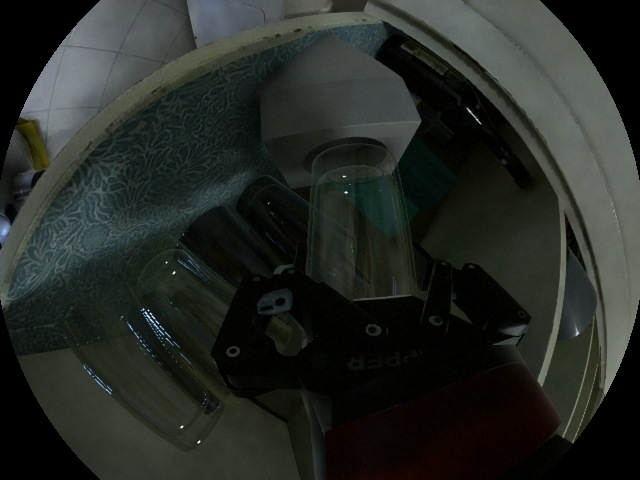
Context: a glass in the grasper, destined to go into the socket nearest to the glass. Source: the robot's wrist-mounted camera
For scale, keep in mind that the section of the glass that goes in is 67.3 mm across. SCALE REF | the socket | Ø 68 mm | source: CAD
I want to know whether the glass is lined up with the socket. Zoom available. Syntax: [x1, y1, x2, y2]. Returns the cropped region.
[240, 60, 500, 320]
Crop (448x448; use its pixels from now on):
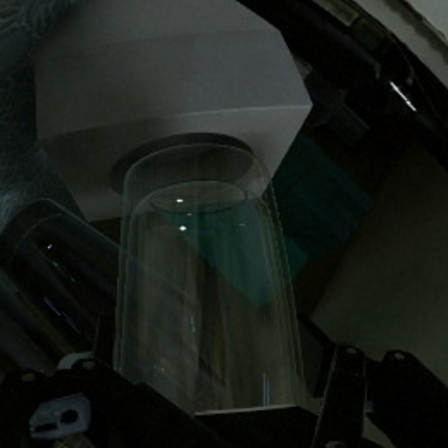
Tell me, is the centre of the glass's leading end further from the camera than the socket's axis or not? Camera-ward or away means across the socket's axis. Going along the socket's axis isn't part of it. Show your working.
Leading end at [196, 173], socket at [181, 172]
Gap along the axis ≈ 4.5 mm
Pushed straight in, it lands at [194, 164]
Its miss has a component of 5.2 px nearer to the camera
Scale that way ≈ 0.96 px/mm
Offset = 5.2 / 0.96 = 5.4 mm
Answer: No
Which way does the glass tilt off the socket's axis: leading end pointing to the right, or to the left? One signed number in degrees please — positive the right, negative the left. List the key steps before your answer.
Leading end at [196, 173]
50 mm back along its center line: [204, 285]
If it were straight, that would be at [217, 283]
The difference has a component of 13.8 px to the left
At about 2.41 px/mm, that's 13.8 / 2.41 = 5.7 mm
Its tail end leans asin(5.7 / 50) = 7° that way, so its leading end points to the right
Answer: 7
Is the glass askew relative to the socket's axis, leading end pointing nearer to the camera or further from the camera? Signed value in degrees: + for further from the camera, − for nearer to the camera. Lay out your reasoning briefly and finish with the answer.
If it were straight, the glass would be seen about 65° from end-on
It's seen about 66° from end-on
Its tail end leans 66 - 65 = 1° further from the camera, so its leading end points nearer to the camera
Answer: -1
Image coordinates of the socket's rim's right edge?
[254, 159]
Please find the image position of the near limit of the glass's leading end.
[190, 141]
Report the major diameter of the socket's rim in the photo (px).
148
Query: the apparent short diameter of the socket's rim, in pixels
65
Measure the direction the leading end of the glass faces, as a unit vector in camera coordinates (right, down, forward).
[-0.04, -1.00, 0.07]
